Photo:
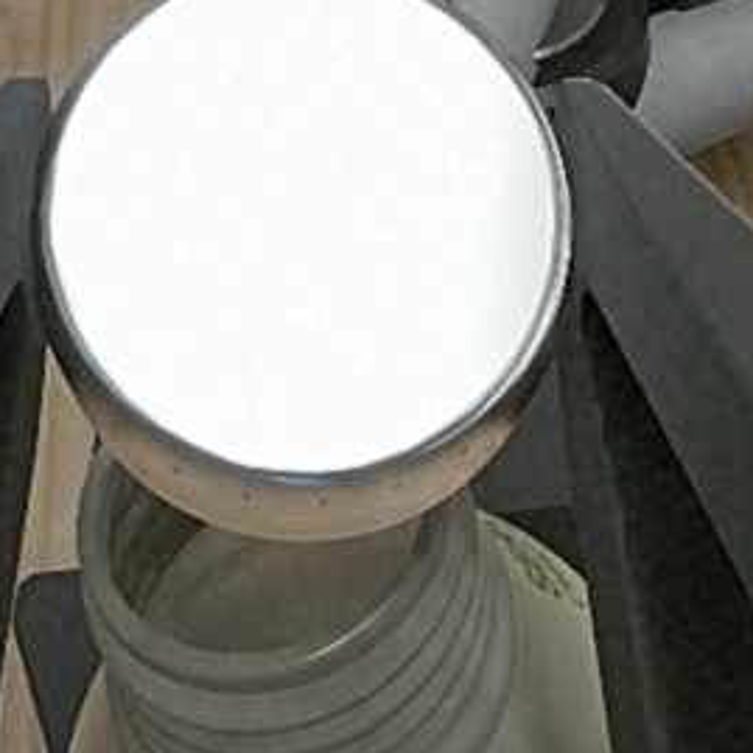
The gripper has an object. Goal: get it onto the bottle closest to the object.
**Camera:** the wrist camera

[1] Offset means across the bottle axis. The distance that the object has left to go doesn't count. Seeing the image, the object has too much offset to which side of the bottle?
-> The right
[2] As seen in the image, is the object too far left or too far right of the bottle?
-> Too far right
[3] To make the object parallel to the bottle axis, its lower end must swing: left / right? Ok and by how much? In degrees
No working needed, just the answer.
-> 3.5 degrees right
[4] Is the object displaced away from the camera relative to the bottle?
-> No
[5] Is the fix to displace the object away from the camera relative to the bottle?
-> Yes
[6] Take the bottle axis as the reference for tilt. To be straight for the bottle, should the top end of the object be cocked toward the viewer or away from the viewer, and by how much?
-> Away from the viewer, 28.9°
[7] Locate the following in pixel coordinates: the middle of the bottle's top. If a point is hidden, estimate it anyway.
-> [259, 485]
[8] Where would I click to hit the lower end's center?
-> [299, 267]
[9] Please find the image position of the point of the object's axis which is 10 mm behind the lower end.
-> [300, 227]
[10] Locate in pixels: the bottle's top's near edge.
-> [309, 664]
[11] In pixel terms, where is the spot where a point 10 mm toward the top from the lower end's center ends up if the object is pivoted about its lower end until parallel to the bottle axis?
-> [272, 173]
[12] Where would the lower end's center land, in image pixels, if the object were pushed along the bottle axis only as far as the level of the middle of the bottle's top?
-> [361, 478]
